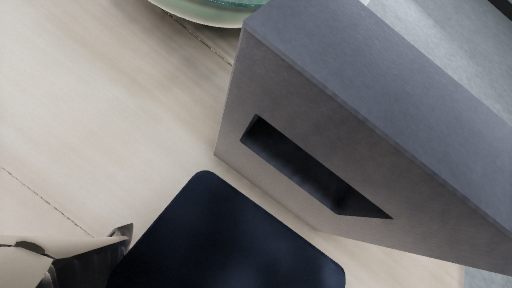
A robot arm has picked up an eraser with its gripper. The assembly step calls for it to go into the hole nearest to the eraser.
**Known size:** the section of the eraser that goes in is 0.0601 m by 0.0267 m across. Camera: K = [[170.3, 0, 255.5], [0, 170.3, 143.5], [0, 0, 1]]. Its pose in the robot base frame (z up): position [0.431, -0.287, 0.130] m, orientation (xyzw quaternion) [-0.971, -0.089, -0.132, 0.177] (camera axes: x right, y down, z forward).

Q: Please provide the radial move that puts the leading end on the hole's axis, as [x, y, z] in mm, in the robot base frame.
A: [5.0, -2.5, 1.2]

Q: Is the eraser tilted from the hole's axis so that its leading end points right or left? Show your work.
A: Leading end at (267, 211)
20 mm back along its center line: (235, 264)
If it were straight, that would be at (236, 268)
The difference has a component of 2.7 px left
At about 3.17 px/mm, that's 2.7 / 3.17 = 0.9 mm
Its tail end leans asin(0.9 / 20) = 3° that way, so its leading end points right
Answer: Right

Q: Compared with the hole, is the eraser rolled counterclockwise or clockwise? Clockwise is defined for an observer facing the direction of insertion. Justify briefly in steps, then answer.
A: Across its leading end, its midline runs from (205, 167) to (322, 251)
Matched to the hole, that would run from (206, 167) to (326, 254)
So it's rolled about 4° clockwise
Answer: Clockwise

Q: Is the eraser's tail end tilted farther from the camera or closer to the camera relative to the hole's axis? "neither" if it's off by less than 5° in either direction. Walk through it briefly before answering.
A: If it were straight, the eraser would be seen about 81° from end-on
It's seen about 89° from end-on
Its tail end leans 89 - 81 = 8° farther from the camera, so its leading end points closer to the camera
Answer: Farther

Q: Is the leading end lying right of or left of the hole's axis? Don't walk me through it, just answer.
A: Left

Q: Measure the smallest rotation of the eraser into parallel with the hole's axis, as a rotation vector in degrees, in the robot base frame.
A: [-8, 4, -1]

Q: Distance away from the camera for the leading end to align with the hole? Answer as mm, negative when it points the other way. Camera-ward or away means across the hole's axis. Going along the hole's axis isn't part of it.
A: 0.8

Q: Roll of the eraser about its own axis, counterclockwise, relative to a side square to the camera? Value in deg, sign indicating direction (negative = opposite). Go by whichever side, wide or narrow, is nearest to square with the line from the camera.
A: -23

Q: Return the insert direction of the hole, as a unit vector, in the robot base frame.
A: [0.44, 0.90, 0.00]

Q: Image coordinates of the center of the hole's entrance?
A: (304, 174)

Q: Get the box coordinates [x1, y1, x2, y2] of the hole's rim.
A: [238, 112, 395, 219]

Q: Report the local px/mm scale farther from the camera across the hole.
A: 1.0

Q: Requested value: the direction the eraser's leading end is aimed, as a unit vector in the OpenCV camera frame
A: [0.56, -0.78, 0.29]

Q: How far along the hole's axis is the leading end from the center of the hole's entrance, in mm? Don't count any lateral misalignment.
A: 21.4 mm

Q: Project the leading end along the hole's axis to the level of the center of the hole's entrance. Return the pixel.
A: (292, 166)

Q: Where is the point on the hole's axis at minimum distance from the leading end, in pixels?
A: (280, 221)

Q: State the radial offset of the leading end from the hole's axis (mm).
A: 5.7 mm
